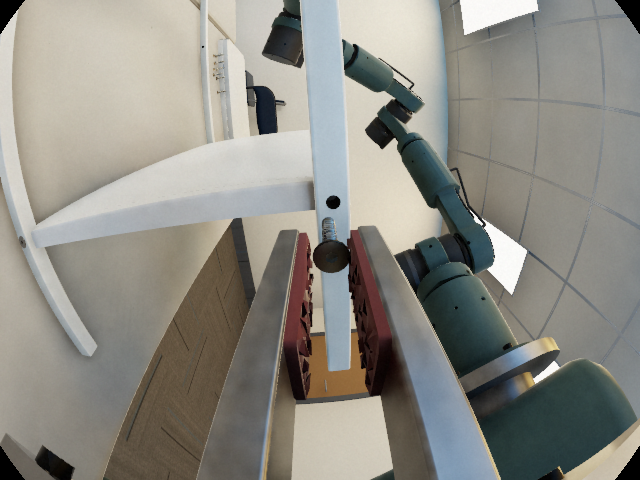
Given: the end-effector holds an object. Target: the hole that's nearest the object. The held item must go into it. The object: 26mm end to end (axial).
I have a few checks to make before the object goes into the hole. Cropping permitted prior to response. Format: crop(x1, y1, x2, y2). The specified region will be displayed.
crop(280, 170, 380, 270)
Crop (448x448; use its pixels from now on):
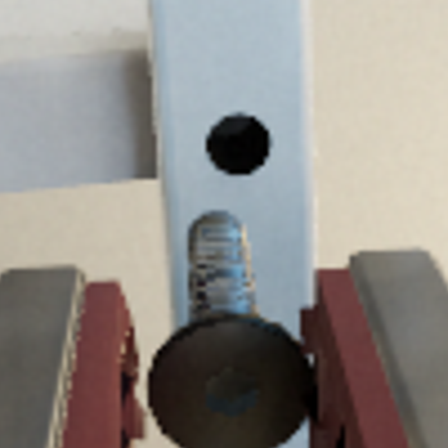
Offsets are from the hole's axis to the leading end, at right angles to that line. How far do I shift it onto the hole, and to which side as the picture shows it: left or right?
4 mm to the right
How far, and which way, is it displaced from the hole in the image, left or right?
4 mm left
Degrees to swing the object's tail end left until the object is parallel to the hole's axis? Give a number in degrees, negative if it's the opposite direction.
-3
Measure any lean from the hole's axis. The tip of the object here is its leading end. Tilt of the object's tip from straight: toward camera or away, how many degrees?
Away, 2°
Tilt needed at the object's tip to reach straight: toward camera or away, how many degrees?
Toward, 2°
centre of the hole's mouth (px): [238, 145]
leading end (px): [216, 236]
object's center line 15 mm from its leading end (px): [223, 316]
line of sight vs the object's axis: 22°
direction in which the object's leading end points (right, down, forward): [-0.01, -0.43, 0.90]
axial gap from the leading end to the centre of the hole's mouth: 21 mm
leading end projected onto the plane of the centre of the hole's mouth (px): [195, 153]
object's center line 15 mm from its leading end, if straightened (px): [236, 320]
